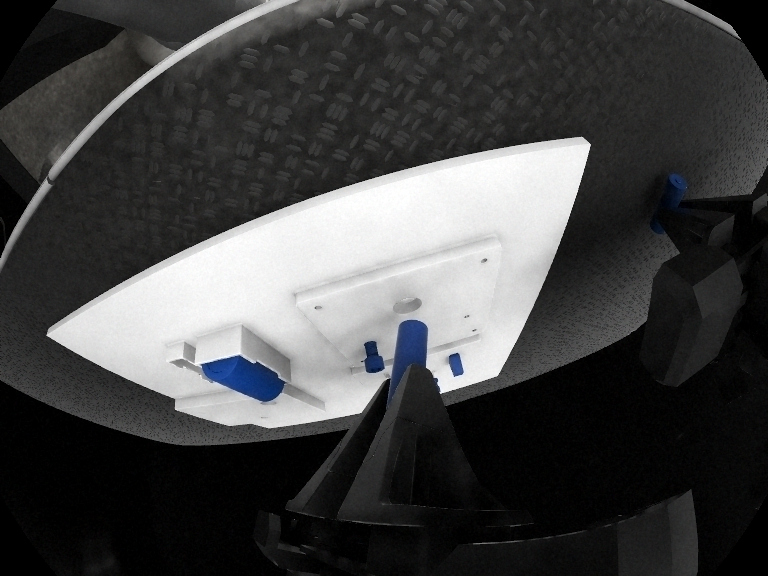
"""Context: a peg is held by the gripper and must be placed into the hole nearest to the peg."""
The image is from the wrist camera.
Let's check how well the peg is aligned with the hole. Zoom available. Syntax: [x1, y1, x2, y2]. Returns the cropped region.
[350, 250, 490, 390]
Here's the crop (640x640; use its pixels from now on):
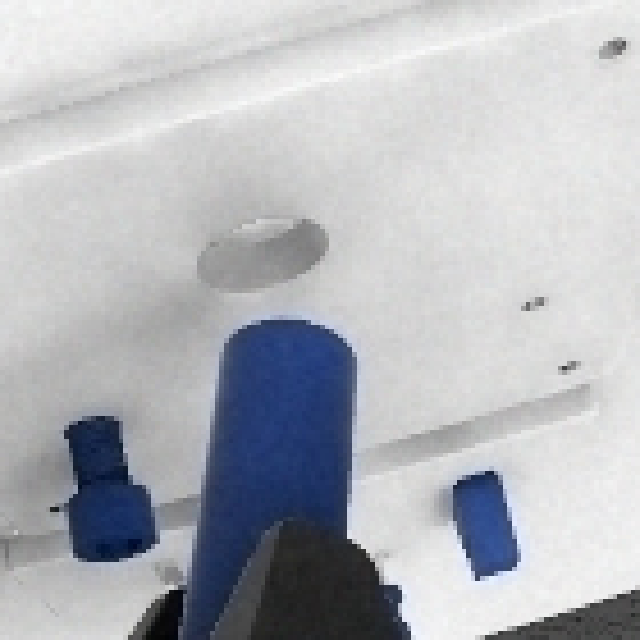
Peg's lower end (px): (288,361)
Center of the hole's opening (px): (262,257)
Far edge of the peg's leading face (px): (295,404)
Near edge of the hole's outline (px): (253,223)
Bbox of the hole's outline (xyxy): [196, 218, 328, 292]
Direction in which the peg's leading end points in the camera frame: [0.14, -0.67, 0.73]
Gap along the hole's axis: 17.7 mm
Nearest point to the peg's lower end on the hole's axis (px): (296,380)
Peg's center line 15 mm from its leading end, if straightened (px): (320,478)
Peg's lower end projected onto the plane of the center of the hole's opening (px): (254,234)
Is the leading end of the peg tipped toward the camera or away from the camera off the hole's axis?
Away
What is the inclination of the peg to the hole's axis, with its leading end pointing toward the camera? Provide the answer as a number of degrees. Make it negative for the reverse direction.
-17
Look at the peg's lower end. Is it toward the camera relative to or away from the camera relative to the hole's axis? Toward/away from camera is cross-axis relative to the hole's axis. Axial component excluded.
Toward
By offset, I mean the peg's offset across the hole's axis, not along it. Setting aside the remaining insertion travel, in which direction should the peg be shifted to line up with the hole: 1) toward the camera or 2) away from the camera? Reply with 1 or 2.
2
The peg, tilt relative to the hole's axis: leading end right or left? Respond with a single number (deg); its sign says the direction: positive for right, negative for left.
+16
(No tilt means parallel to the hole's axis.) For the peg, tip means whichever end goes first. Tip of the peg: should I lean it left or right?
Left.
